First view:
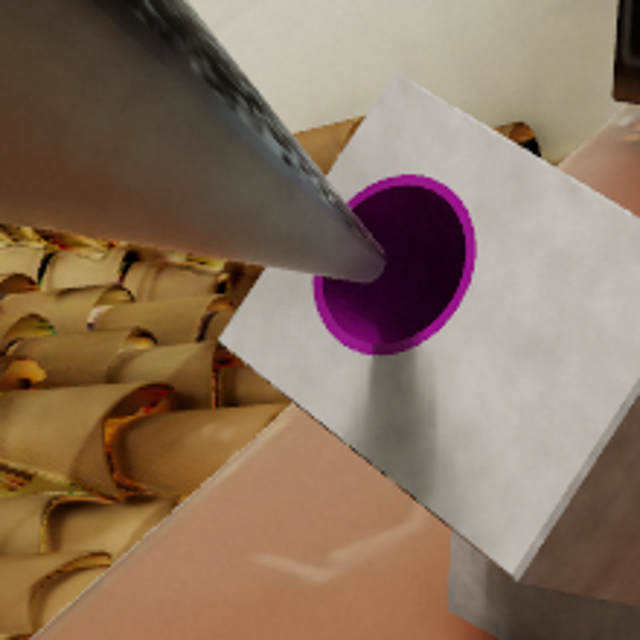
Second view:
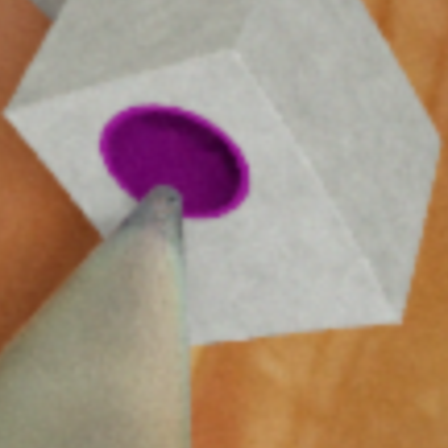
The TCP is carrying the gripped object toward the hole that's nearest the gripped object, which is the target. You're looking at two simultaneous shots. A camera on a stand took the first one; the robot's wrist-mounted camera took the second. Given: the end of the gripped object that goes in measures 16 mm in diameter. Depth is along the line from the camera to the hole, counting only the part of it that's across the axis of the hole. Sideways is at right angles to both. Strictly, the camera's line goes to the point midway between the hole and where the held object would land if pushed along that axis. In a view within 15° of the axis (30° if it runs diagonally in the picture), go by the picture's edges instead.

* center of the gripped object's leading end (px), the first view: x=378, y=270
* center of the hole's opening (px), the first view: x=392, y=263
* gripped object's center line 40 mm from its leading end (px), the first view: x=104, y=107
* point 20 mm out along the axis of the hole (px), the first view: x=275, y=200
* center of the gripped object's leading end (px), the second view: x=168, y=189
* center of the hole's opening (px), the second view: x=174, y=163
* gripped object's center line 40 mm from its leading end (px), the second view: x=101, y=372
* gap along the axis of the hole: 4 mm
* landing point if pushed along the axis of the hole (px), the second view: x=174, y=174
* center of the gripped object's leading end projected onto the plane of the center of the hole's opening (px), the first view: x=398, y=280

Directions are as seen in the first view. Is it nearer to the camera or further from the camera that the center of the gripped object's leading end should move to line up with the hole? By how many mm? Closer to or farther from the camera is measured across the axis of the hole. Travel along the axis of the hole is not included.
further, 2 mm

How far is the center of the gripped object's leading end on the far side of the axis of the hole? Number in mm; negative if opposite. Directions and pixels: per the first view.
-2

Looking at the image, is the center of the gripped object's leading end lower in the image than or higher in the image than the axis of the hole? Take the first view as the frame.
lower

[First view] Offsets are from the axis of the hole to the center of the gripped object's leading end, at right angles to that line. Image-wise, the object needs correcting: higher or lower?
Higher

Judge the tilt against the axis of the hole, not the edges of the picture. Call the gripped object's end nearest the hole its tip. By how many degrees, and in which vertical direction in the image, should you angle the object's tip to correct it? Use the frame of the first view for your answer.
2.0° up

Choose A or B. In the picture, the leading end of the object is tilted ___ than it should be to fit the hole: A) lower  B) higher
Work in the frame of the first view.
A

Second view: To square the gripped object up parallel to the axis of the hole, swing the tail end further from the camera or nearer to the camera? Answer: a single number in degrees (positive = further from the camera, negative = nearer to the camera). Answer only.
+1.4

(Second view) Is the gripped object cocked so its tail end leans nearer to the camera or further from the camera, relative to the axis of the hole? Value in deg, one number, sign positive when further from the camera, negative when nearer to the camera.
-1.4
